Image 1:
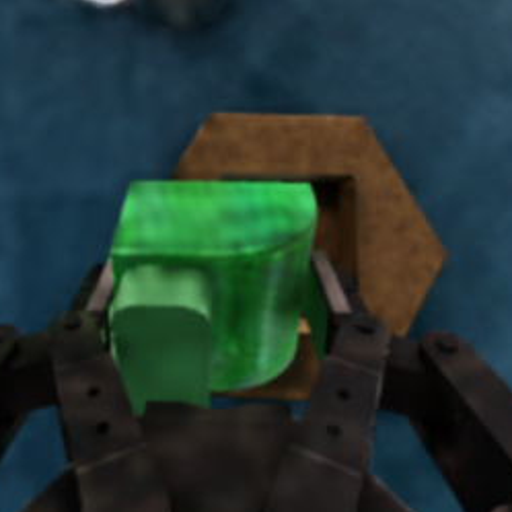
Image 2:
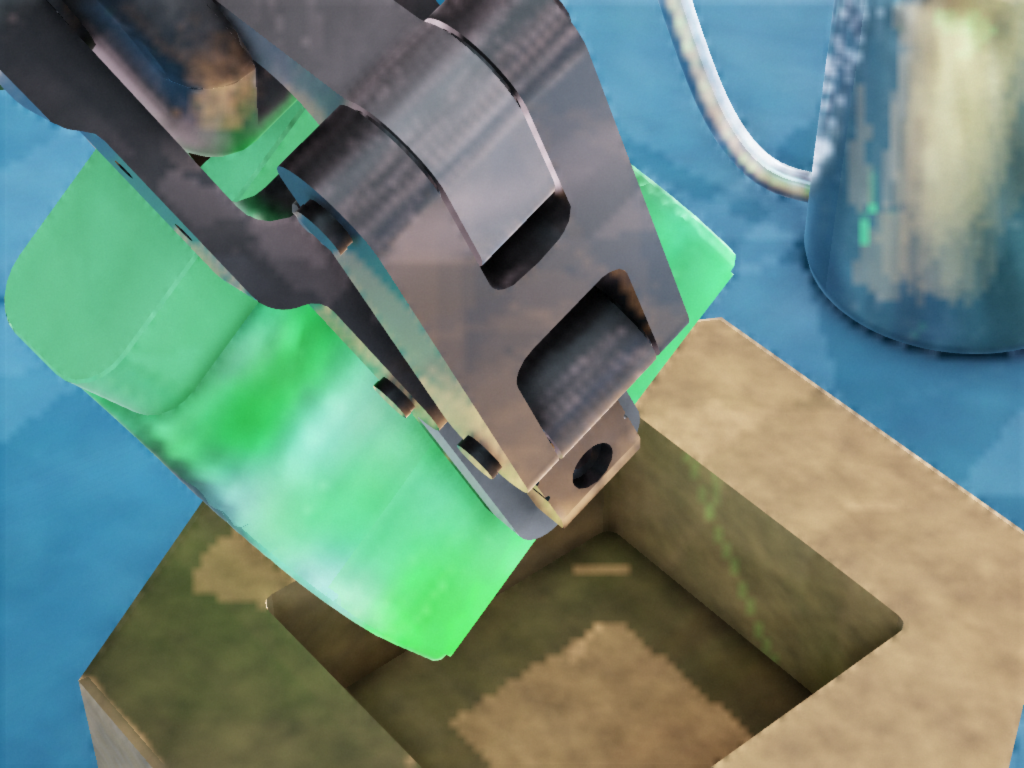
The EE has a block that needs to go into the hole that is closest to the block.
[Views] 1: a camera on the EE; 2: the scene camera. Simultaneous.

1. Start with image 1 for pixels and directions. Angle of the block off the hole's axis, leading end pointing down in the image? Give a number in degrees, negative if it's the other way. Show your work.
Leading end at (218, 253)
30 mm back along its center line: (218, 319)
If it were straight, that would be at (218, 260)
The difference has a component of 62.8 px down in the image
At about 3.29 px/mm, that's 62.8 / 3.29 = 19.1 mm
Its tail end leans asin(19.1 / 30) = 40° that way, so its leading end points up in the image
=> -40
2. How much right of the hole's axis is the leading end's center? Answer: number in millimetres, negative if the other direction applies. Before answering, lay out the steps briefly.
Leading end at (218, 253), hole at (286, 250)
Gap along the axis ≈ 30.4 mm
Pushed straight in, it lands at (218, 248)
Its miss has a component of 67.2 px left
Scale that way ≈ 2.25 px/mm
Offset = 67.2 / 2.25 = 29.9 mm
=> -29.9
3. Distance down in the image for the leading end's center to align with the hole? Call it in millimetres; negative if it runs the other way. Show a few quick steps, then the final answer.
Leading end at (218, 253), hole at (286, 250)
Gap along the axis ≈ 30.4 mm
Pushed straight in, it lands at (218, 248)
Its miss has a component of 1.4 px up in the image
Scale that way ≈ 2.3 px/mm
Offset = 1.4 / 2.3 = 0.6 mm
=> 0.6
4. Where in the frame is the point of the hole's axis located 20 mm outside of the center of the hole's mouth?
(293, 253)
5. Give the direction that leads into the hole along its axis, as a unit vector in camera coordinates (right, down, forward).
[0.02, 0.17, 0.99]
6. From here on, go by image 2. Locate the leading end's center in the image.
(447, 347)
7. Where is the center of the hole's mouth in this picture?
(583, 613)
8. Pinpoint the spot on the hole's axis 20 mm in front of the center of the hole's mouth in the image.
(586, 514)
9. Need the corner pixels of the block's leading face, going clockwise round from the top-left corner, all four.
(452, 61), (745, 260), (442, 667), (187, 423)
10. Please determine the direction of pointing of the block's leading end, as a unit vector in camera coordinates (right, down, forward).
[0.48, 0.30, 0.82]
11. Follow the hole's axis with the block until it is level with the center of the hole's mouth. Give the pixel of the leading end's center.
(452, 500)
